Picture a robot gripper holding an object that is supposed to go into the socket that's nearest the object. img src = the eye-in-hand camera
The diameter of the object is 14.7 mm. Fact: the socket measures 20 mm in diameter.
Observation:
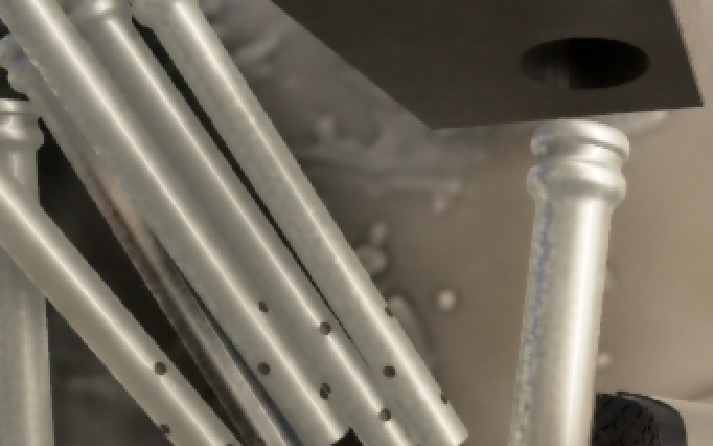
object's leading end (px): [581, 135]
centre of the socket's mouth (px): [584, 65]
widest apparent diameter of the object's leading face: 99 px
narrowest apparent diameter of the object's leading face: 32 px
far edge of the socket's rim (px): [584, 89]
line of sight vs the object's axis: 71 degrees
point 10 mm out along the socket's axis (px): [584, 128]
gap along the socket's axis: 11.3 mm
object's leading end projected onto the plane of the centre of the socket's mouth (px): [581, 63]
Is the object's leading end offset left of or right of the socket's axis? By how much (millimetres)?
left, 0.4 mm
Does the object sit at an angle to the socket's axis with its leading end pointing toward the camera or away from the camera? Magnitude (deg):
away, 1 degree
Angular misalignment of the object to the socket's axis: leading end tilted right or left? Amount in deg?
right, 6 degrees
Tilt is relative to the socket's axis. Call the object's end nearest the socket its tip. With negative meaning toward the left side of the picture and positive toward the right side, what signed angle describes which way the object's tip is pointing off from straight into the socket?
+6°
